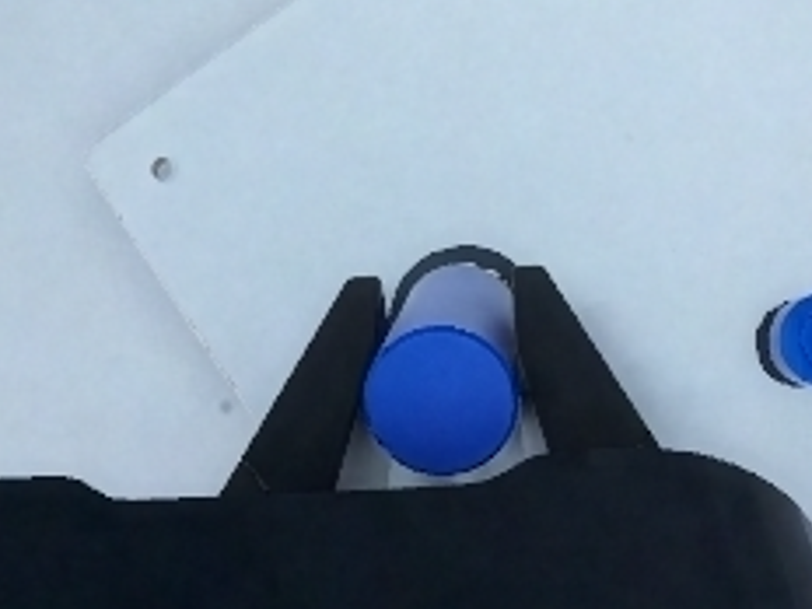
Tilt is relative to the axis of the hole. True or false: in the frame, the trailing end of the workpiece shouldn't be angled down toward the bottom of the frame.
True

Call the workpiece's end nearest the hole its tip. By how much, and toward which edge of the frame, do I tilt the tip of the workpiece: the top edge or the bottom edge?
12° toward the bottom edge
